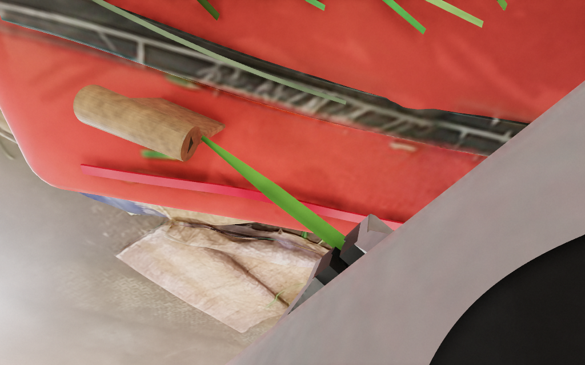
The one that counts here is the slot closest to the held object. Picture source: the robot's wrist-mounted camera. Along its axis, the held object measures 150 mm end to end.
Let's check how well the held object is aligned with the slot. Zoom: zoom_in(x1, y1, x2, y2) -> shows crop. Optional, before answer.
zoom_in(160, 100, 260, 200)
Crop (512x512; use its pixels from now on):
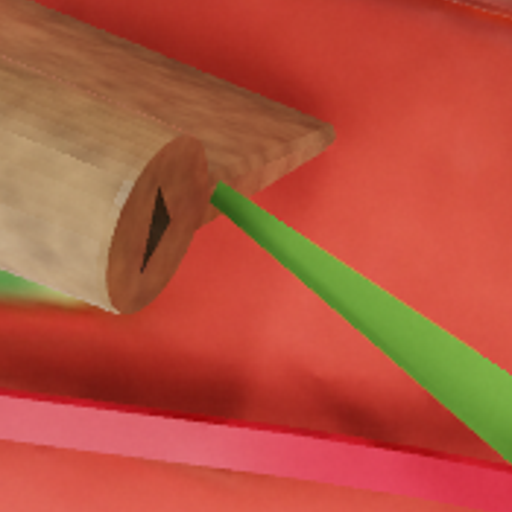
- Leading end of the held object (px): (215, 190)
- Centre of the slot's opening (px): (160, 225)
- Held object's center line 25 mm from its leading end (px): (464, 378)
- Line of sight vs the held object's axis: 64°
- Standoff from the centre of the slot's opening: 2 mm
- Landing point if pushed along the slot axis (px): (190, 180)
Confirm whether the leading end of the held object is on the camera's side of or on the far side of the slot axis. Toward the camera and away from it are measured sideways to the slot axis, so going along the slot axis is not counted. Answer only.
Far side
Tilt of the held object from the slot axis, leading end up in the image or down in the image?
Up
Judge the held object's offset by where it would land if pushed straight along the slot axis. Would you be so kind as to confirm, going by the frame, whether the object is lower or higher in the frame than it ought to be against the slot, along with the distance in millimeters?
Higher, 4 mm
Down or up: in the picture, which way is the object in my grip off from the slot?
up
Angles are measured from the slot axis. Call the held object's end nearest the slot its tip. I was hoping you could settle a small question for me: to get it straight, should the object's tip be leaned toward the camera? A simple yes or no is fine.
Yes
